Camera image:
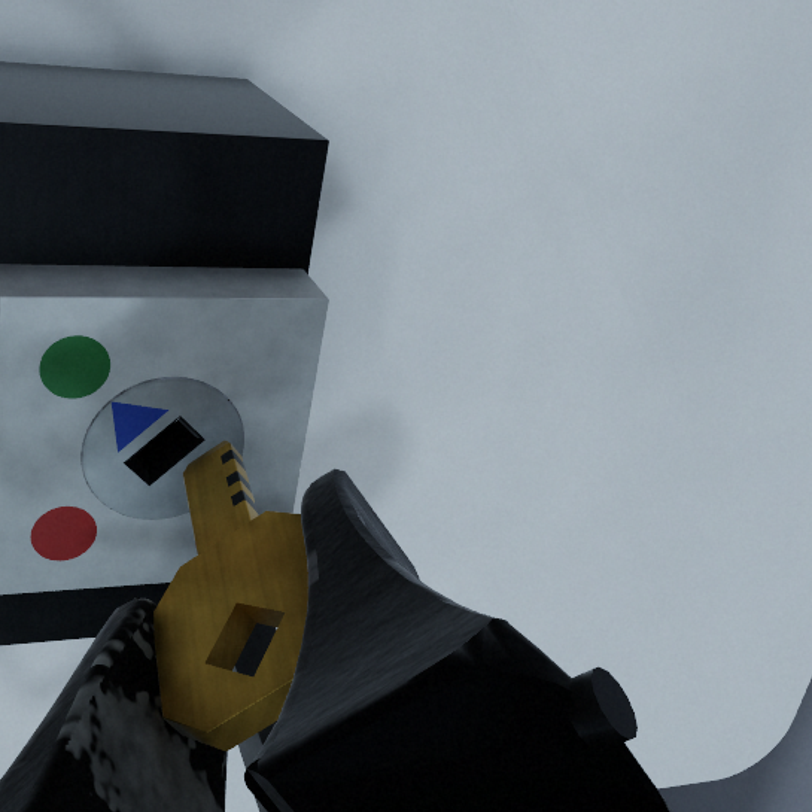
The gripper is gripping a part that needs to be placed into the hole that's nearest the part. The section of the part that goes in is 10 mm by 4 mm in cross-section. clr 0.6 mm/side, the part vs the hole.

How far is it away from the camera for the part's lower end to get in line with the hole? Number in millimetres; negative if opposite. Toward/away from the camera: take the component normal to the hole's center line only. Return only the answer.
1

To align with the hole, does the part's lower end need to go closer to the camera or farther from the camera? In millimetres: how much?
1 mm farther
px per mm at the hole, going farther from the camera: 4.6
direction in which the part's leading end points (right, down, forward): [-0.15, -0.42, 0.90]
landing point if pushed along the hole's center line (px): (199, 432)

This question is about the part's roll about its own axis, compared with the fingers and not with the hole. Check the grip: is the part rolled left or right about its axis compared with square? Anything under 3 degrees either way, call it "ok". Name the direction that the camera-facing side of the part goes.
ok
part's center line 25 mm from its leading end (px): (232, 552)
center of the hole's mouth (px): (164, 451)
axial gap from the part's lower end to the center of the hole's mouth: 7 mm
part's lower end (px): (209, 455)

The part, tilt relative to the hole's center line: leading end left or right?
right

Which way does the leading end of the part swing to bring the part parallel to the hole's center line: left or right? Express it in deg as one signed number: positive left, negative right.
6
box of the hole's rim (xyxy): [128, 420, 200, 481]

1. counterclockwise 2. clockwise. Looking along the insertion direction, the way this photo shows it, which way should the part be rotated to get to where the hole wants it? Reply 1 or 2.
1
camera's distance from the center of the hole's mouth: 17.8 cm

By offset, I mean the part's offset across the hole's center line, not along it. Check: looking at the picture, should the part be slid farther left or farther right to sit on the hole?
Farther left
